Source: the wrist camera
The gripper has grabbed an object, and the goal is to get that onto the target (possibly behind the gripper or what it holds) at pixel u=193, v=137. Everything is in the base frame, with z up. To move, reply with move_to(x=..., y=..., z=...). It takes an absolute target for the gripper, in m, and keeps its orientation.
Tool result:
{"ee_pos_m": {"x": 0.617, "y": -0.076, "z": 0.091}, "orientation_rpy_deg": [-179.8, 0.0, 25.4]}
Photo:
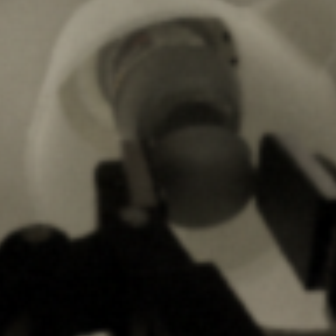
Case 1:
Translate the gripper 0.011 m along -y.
move_to(x=0.617, y=-0.087, z=0.091)
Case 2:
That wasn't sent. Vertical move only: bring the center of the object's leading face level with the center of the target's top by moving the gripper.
move_to(x=0.617, y=-0.076, z=0.082)
